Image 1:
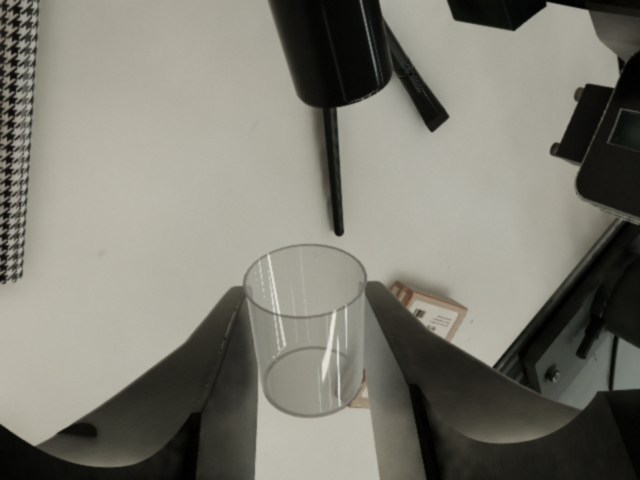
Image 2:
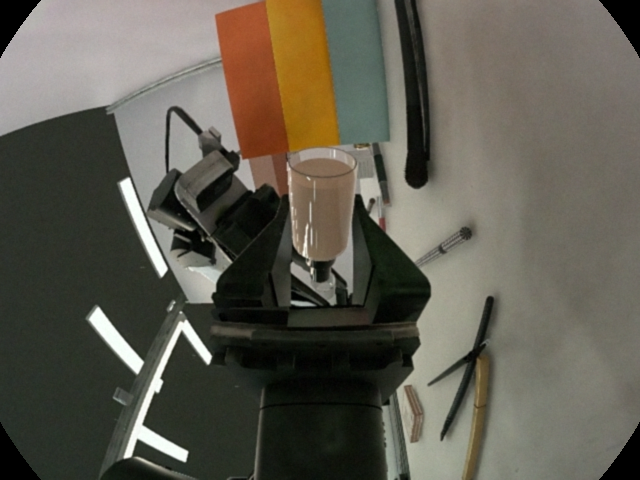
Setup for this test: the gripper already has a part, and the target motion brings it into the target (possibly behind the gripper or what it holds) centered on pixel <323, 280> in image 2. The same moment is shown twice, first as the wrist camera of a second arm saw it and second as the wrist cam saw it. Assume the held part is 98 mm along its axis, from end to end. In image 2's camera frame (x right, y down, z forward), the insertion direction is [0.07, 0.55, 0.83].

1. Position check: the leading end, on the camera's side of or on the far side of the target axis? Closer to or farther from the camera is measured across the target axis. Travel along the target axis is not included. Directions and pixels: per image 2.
camera's side

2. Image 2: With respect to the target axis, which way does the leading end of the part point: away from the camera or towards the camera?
towards

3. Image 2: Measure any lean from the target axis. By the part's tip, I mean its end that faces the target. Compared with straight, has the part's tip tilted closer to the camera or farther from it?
Closer to the camera.

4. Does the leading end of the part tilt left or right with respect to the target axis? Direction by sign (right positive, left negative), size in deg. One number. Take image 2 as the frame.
-6

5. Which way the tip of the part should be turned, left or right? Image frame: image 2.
It should be turned to the right.
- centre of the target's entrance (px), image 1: [305, 277]
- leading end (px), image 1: [345, 86]
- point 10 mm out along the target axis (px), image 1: [301, 231]
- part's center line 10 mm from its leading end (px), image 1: [330, 28]
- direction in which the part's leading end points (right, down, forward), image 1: [0.26, 0.77, 0.59]
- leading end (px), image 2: [320, 275]
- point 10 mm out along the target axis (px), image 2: [322, 276]
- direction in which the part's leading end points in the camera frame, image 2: [-0.01, 0.71, 0.70]
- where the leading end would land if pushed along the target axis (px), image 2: [322, 291]
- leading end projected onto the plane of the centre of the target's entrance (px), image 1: [350, 257]
